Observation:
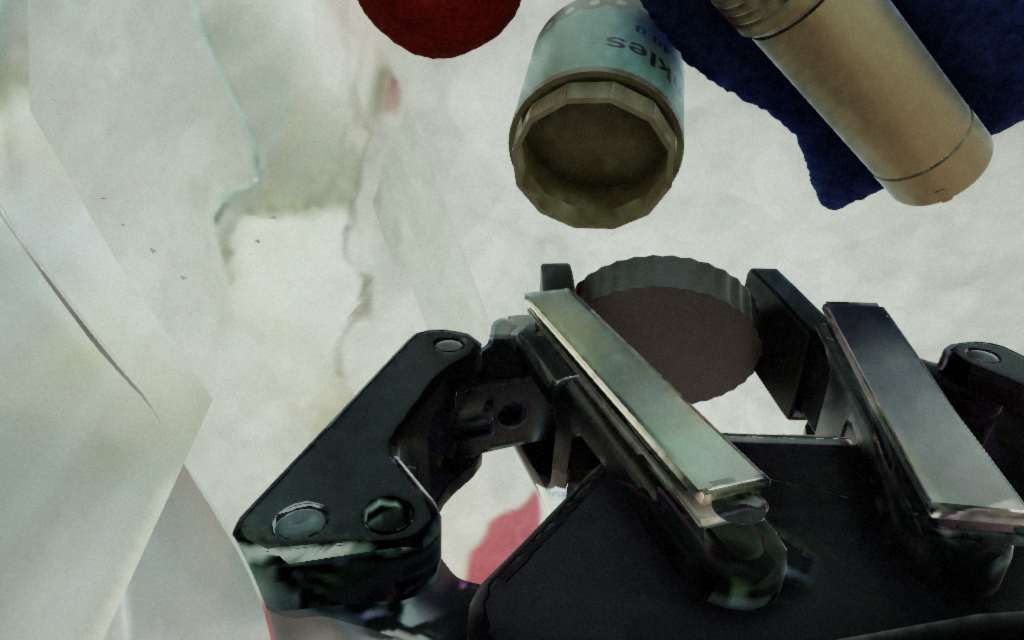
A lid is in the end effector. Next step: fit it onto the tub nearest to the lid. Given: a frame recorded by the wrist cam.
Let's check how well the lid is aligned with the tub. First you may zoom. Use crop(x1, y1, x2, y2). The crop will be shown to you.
crop(400, 0, 910, 510)
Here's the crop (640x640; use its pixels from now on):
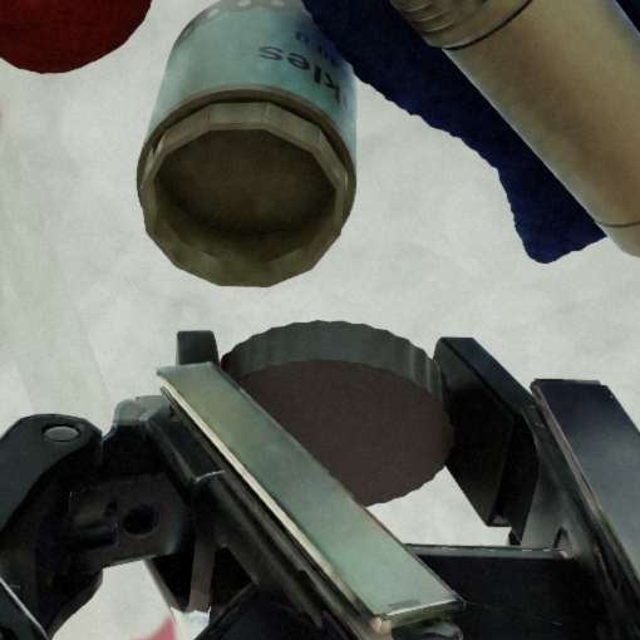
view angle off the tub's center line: 38 degrees
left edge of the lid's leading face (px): (205, 395)
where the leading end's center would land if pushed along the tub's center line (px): (328, 303)
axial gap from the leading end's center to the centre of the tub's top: 29.8 mm
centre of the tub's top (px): (240, 213)
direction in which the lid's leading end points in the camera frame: [0.16, -0.77, 0.62]
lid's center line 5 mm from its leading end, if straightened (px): (323, 424)
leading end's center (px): (324, 404)
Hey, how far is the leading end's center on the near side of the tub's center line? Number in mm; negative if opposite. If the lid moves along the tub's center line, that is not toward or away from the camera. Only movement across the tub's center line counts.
-23.8
